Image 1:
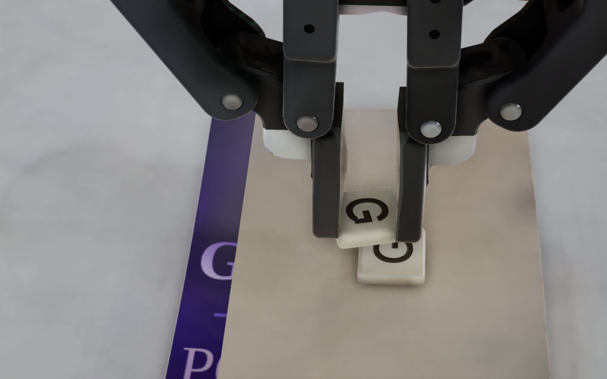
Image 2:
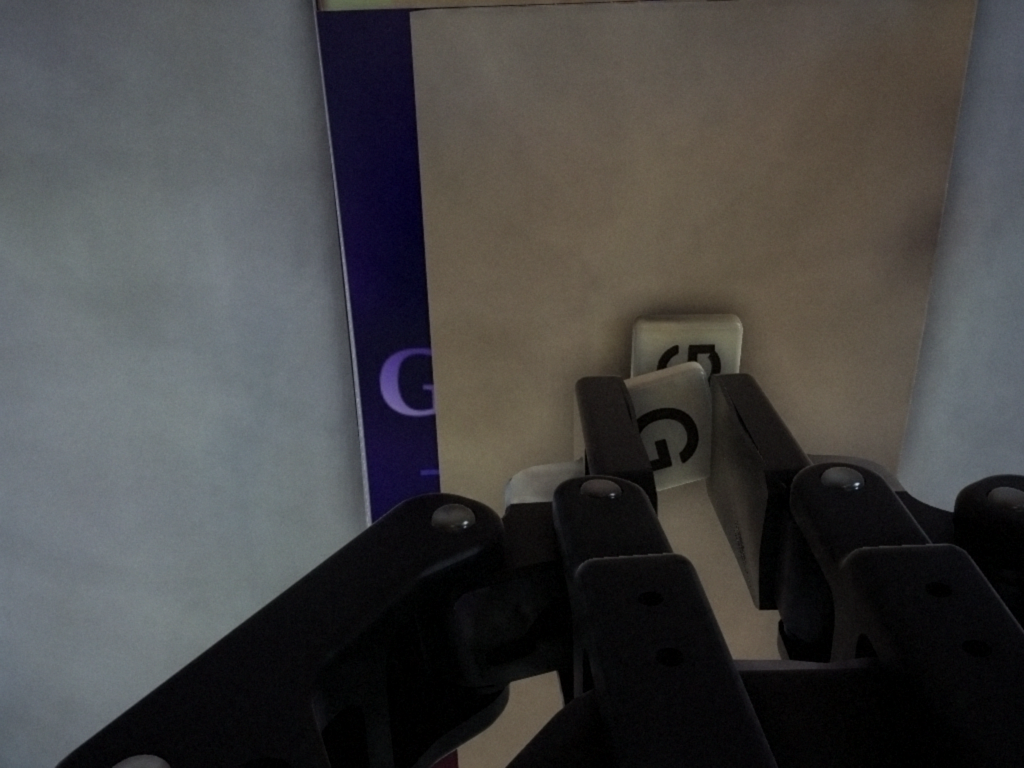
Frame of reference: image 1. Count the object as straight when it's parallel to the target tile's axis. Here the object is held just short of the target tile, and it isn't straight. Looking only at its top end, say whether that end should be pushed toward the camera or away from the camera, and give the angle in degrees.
Toward the camera, 10°
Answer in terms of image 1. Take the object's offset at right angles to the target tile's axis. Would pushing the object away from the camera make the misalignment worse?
No
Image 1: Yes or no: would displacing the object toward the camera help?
No
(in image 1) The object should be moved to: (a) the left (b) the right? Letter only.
b
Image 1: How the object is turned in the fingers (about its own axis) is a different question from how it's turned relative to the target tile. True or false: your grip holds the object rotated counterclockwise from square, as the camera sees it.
True
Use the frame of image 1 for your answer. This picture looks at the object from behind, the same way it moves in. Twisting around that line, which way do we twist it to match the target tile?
Clockwise.
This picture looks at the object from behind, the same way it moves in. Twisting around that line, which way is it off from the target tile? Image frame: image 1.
Counterclockwise.
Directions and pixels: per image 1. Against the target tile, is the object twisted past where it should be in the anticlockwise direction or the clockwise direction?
anticlockwise
